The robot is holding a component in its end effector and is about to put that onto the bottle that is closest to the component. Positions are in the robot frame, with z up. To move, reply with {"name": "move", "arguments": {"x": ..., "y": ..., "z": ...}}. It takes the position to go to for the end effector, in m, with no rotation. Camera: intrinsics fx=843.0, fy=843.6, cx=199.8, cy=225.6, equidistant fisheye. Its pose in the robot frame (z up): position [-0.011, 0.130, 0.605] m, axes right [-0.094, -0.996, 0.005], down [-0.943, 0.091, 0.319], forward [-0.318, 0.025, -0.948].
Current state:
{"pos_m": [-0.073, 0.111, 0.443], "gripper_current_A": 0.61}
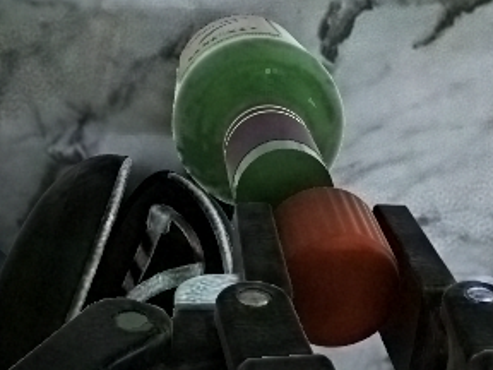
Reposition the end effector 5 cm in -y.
{"name": "move", "arguments": {"x": -0.073, "y": 0.061, "z": 0.443}}
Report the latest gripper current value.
0.61 A
